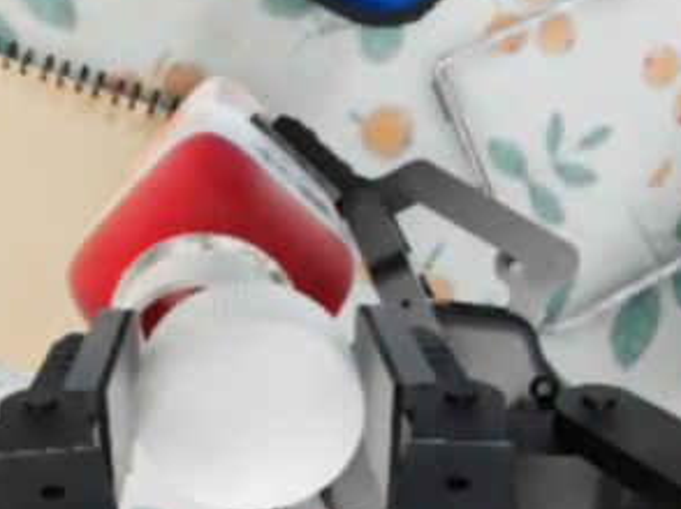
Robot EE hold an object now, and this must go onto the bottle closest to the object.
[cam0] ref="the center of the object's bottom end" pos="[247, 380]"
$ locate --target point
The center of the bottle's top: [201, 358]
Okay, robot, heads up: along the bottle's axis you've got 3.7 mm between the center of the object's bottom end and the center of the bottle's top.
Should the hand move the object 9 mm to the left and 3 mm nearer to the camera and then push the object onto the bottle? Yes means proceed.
Yes. It's already straight, so go ahead.
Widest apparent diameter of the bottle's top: 173 px
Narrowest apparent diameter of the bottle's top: 152 px
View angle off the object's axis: 25.9 degrees
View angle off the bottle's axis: 24.8 degrees
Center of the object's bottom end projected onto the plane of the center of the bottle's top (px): [247, 372]
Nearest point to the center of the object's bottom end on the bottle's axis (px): [200, 366]
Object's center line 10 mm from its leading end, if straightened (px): [248, 404]
